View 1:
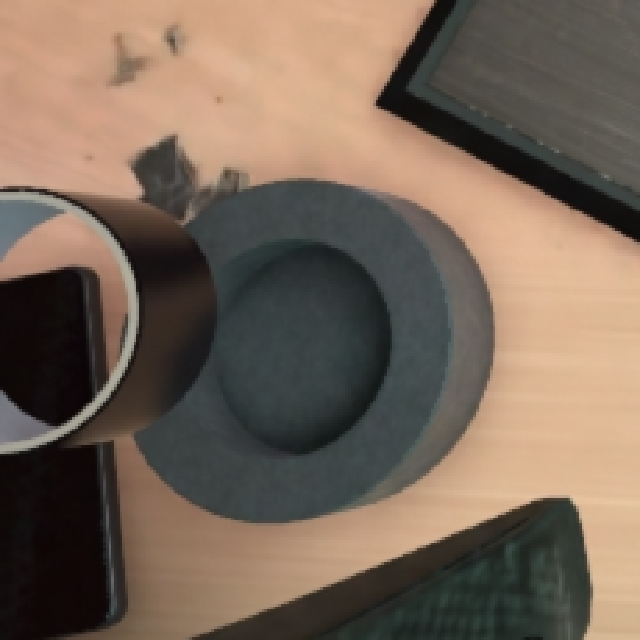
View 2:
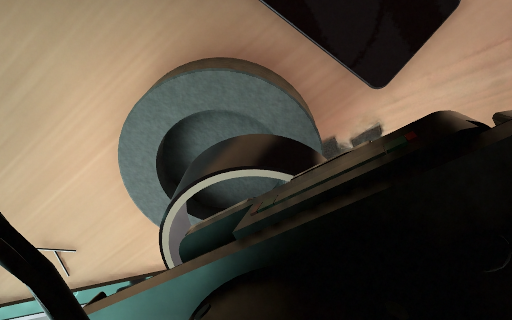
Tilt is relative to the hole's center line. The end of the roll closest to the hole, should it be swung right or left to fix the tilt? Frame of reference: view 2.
It should be swung left.

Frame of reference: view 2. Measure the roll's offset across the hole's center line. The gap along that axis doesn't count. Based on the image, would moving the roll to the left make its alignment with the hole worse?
No

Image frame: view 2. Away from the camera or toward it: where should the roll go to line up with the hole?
Away from it

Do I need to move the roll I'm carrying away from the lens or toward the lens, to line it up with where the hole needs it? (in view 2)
I need to move it away from the lens.

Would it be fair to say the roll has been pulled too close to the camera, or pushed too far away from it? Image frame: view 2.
pulled
